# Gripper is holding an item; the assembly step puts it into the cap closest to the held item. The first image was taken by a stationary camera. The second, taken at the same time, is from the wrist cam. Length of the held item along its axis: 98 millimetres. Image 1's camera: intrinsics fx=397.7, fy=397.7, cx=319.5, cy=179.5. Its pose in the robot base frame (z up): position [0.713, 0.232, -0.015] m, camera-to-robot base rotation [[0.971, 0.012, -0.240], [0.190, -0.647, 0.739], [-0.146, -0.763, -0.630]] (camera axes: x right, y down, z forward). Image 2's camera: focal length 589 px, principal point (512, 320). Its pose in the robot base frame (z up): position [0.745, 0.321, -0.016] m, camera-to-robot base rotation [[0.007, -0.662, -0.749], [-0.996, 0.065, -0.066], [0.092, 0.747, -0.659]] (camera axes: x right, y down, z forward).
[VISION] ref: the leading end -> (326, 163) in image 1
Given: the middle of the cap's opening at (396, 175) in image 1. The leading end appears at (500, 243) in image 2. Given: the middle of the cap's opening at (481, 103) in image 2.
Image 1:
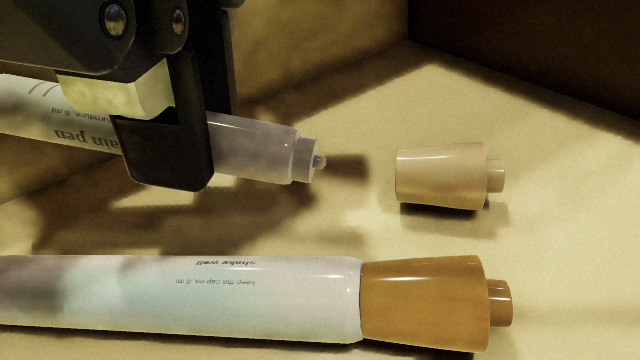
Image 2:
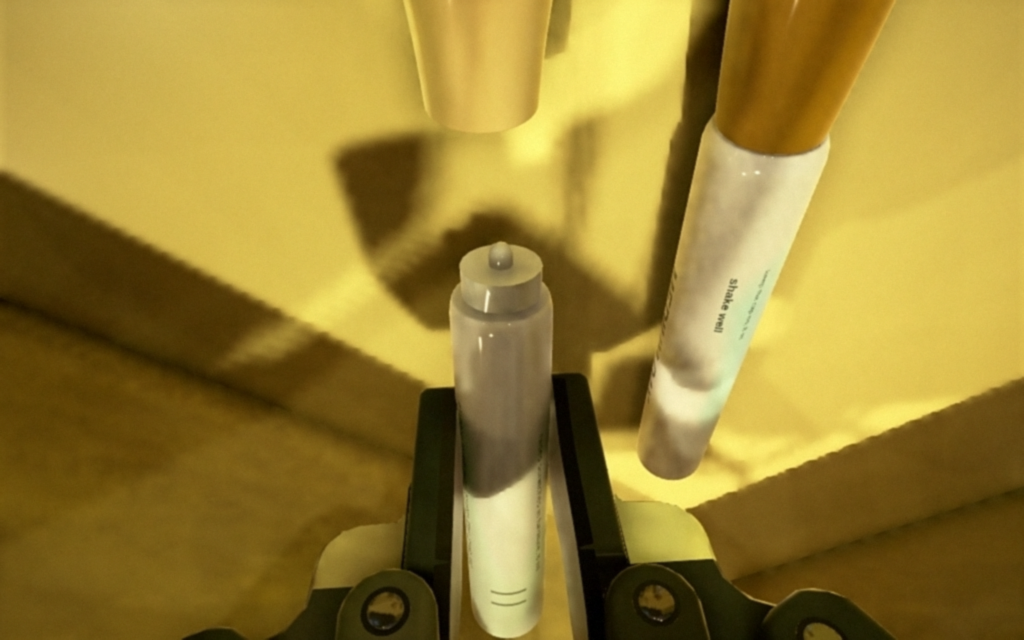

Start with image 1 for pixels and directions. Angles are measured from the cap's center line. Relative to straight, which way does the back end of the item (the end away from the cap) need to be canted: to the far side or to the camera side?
Far side
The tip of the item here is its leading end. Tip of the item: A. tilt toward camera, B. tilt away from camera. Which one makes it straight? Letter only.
A
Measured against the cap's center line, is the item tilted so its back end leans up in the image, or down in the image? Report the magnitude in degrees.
10.2° up
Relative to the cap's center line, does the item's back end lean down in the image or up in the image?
Up
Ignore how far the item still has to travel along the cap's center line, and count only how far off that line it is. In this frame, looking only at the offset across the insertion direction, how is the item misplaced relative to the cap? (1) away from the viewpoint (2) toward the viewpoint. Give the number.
2
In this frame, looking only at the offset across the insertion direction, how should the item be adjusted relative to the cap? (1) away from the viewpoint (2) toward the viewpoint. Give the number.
1
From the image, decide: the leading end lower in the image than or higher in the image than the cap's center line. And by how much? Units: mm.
3.2 mm higher
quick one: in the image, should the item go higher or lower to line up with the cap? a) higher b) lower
b
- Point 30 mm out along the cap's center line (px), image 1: (292, 174)
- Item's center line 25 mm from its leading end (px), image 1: (239, 147)
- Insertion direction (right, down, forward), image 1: [0.97, 0.01, -0.24]
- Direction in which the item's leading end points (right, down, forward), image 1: [0.98, 0.18, -0.10]
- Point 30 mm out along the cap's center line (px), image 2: (487, 272)
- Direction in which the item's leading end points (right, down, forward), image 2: [-0.01, -0.81, -0.58]
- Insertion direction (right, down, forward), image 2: [0.01, -0.66, -0.75]
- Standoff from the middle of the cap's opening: 18.8 mm
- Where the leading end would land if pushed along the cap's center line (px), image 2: (499, 126)
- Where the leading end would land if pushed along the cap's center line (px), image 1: (395, 163)
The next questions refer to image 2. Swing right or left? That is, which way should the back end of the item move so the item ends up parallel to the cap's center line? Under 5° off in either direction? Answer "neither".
neither
